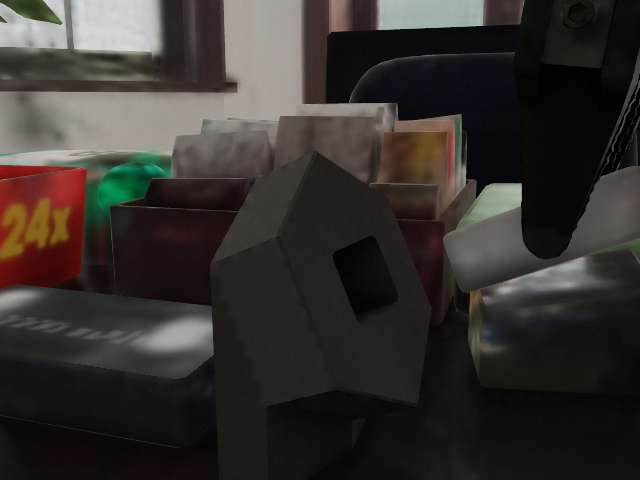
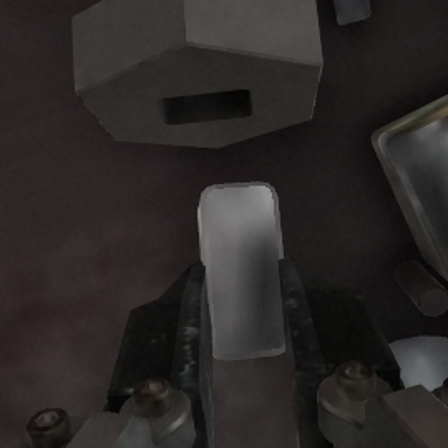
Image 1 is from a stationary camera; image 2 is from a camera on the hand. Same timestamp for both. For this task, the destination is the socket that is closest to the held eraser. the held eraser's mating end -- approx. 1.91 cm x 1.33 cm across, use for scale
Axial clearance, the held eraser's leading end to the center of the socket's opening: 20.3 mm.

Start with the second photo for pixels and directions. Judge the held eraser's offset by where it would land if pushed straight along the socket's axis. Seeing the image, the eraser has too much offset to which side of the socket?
The right

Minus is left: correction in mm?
-6 mm
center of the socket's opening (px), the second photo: [205, 108]
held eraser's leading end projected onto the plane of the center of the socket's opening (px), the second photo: [228, 112]

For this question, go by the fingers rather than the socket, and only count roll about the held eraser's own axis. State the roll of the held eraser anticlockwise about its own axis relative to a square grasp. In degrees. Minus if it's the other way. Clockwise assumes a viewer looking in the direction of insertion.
-7.7
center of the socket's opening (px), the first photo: [367, 278]
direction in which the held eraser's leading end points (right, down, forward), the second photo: [-0.08, -0.98, 0.18]
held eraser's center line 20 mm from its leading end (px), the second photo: [242, 267]
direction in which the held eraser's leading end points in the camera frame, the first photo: [-0.79, 0.33, 0.52]
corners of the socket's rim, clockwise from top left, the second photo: [152, 99], [250, 88], [252, 116], [165, 125]

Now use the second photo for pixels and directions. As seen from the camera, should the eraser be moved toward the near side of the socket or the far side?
near

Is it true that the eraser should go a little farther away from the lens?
No
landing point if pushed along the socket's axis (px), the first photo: [383, 288]

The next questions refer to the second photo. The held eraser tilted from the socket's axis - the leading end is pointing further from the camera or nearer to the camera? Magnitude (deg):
further, 0.8°
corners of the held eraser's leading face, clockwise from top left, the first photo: [436, 236], [464, 235], [482, 288], [456, 295]
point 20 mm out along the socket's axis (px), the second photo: [211, 185]
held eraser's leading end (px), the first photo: [460, 263]

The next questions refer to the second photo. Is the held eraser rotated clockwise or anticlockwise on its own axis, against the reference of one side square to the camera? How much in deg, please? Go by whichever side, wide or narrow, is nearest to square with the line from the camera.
clockwise, 8.0°
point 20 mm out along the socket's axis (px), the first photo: [444, 251]

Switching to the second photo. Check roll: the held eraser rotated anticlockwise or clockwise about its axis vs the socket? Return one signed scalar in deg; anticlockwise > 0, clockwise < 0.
-10.1
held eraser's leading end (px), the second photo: [235, 188]
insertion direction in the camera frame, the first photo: [-0.80, 0.32, 0.52]

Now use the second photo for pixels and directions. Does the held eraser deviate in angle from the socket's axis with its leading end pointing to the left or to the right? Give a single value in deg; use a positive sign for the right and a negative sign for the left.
+0.1
